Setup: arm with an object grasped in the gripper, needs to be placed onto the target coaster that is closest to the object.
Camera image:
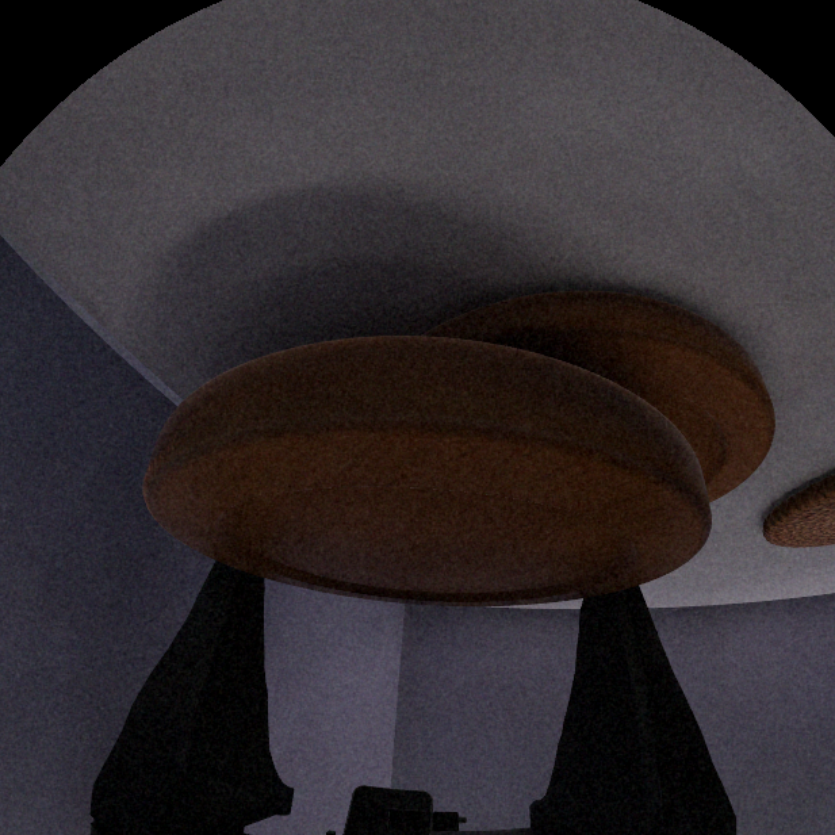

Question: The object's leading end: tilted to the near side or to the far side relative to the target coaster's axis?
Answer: Far side

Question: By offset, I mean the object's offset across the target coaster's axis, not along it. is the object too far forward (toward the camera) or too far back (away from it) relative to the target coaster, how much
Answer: too far forward, 13.0 mm

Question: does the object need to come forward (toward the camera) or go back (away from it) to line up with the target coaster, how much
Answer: back, 13.0 mm

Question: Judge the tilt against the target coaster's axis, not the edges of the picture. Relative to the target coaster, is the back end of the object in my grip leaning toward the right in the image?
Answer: Yes

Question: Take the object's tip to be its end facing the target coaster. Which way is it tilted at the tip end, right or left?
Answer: left

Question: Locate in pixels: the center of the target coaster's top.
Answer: (568, 479)

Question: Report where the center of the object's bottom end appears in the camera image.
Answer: (427, 531)

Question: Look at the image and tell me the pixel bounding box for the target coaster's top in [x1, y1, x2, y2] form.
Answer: [355, 324, 776, 534]

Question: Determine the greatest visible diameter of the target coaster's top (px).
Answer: 421 px

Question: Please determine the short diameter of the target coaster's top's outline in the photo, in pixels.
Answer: 206 px

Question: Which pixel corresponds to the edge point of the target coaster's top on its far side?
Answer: (546, 534)

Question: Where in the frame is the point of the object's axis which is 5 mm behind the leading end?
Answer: (425, 558)

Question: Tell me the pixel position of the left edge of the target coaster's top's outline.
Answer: (365, 478)

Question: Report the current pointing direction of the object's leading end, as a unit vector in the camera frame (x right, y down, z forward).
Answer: [0.06, -0.93, 0.37]

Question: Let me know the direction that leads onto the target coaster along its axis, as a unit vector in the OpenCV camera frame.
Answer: [0.08, -0.95, 0.31]

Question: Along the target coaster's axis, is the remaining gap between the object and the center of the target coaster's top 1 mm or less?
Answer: No

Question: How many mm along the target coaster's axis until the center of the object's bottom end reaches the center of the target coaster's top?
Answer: 15.8 mm

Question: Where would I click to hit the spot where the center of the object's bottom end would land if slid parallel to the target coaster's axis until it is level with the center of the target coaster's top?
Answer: (434, 451)

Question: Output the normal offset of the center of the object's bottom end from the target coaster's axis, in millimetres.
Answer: 30.3 mm
